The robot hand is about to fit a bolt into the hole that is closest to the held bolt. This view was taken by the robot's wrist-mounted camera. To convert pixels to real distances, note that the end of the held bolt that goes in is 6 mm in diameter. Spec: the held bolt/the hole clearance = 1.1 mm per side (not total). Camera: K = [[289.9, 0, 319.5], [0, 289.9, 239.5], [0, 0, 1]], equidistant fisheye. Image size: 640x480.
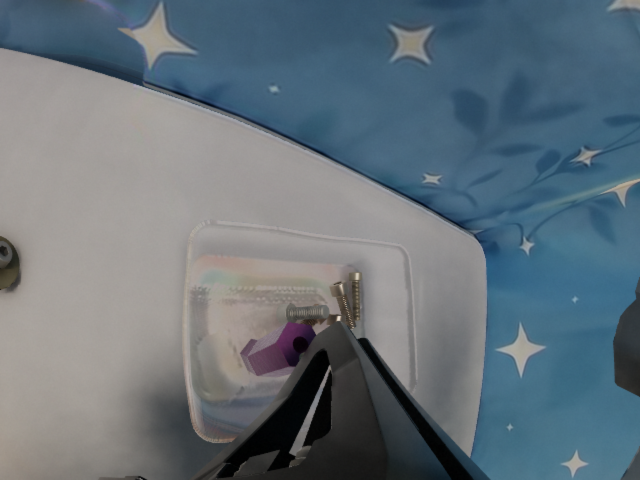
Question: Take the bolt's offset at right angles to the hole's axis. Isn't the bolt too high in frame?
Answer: No

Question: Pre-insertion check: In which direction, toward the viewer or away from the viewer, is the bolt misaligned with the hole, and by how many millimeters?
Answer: Toward the viewer, 3.2 mm

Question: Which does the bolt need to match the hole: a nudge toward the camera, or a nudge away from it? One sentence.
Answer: It needs a nudge away from the camera.

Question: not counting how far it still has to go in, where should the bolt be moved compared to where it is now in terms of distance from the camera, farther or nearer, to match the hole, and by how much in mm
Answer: farther, 3.2 mm
